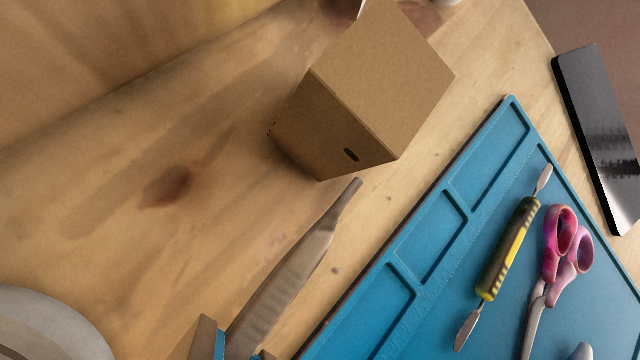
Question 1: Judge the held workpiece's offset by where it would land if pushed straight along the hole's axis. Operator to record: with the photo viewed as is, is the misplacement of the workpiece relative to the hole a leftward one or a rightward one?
Rightward
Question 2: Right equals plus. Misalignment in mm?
7.1 mm
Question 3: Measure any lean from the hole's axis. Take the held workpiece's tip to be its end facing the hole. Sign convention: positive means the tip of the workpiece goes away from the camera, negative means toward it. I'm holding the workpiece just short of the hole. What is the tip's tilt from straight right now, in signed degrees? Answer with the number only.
-7
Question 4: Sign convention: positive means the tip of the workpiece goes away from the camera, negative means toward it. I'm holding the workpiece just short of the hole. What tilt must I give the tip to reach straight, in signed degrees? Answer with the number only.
7
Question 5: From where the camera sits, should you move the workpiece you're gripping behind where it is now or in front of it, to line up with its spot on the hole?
In front
